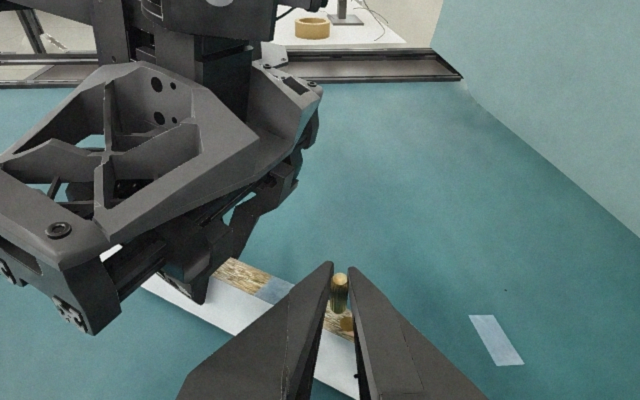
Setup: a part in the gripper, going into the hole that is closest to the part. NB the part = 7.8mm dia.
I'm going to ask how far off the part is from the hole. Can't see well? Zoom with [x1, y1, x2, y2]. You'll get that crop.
[290, 260, 400, 370]
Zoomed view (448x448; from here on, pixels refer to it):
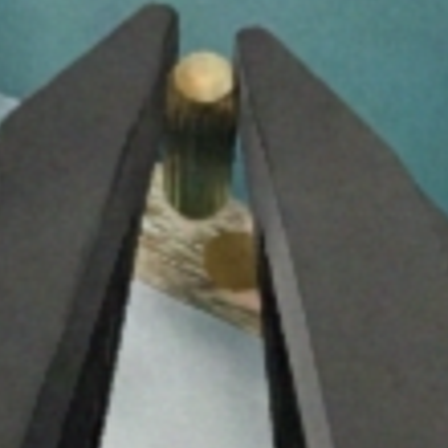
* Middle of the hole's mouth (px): [236, 260]
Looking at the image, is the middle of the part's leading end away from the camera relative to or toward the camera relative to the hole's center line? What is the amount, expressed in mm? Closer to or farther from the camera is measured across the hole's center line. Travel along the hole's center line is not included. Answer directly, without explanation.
Away, 1.6 mm
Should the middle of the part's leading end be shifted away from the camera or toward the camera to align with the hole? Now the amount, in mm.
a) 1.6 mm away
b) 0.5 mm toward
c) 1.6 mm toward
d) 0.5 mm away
c
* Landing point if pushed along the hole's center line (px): [191, 241]
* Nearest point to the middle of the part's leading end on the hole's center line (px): [242, 217]
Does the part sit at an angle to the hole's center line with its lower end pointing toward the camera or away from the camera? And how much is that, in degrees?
Away, 5.8°
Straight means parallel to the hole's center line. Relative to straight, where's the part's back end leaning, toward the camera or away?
It's leaning toward the camera.
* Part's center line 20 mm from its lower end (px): [202, 100]
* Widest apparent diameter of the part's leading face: 63 px
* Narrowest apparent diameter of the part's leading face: 57 px
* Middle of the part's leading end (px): [196, 197]
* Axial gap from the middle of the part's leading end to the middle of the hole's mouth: 8.7 mm
